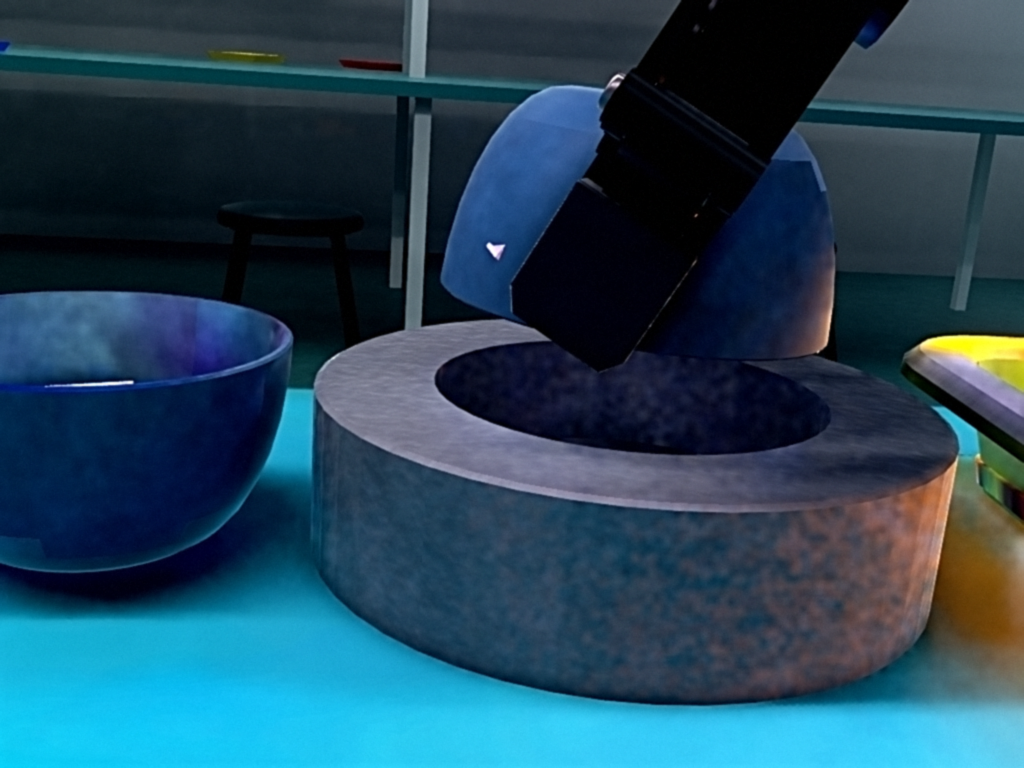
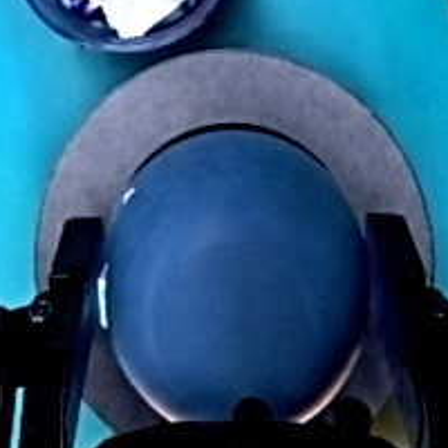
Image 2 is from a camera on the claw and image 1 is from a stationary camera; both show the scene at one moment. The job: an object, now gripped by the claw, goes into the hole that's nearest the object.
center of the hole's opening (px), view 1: (630, 388)
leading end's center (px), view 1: (631, 306)
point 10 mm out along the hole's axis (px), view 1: (636, 329)
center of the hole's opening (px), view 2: (232, 253)
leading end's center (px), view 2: (233, 264)
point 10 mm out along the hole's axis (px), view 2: (233, 264)
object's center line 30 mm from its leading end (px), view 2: (238, 320)
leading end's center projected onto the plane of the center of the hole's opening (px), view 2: (233, 248)
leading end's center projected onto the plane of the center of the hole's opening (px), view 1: (623, 387)

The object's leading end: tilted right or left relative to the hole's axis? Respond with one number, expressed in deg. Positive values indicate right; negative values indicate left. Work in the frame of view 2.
-1

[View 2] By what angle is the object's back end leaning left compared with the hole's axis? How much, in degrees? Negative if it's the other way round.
-1

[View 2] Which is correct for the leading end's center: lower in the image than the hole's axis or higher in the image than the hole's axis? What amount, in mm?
higher, 1.1 mm

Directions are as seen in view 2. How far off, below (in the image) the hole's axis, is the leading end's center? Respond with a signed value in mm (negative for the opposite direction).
-1.1

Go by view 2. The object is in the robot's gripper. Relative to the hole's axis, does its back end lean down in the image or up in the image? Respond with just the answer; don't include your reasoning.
down

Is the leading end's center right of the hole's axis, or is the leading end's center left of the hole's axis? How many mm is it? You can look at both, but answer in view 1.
left, 1.1 mm
